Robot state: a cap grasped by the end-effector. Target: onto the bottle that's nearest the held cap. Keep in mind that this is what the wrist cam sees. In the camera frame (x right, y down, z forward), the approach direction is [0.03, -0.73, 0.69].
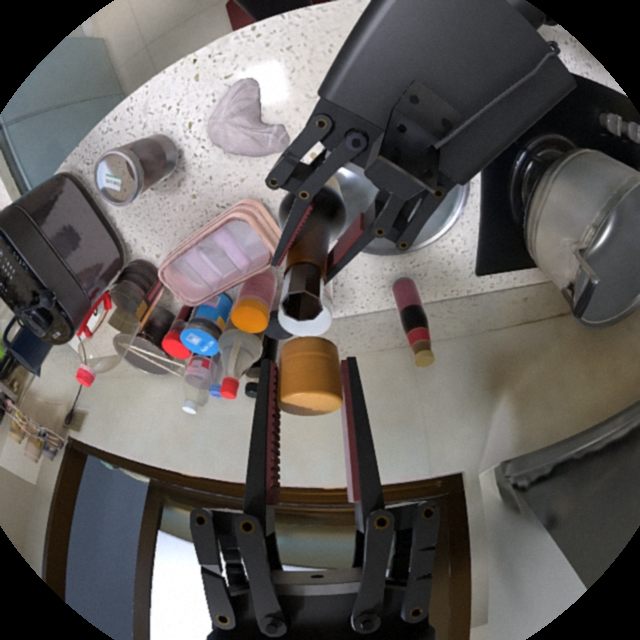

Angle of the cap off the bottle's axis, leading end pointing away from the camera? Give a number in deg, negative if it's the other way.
-4
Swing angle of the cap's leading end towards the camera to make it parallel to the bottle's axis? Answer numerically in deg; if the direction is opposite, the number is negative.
-4
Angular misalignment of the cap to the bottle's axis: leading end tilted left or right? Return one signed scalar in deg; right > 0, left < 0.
-5
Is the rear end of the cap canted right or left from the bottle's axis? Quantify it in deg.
Right, 5 degrees
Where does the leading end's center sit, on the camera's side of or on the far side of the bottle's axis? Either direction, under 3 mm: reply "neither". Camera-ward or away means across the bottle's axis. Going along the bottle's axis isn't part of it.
neither
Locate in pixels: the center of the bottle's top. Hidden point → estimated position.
(301, 306)
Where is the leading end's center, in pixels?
(308, 352)
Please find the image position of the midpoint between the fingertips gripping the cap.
(309, 373)
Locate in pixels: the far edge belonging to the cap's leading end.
(306, 367)
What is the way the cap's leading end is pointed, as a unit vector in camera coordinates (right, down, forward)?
[-0.05, -0.77, 0.63]
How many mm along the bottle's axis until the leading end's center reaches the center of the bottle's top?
34 mm
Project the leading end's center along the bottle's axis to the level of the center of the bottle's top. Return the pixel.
(311, 310)
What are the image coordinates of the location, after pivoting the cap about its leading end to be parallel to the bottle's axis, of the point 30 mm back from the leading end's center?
(305, 401)
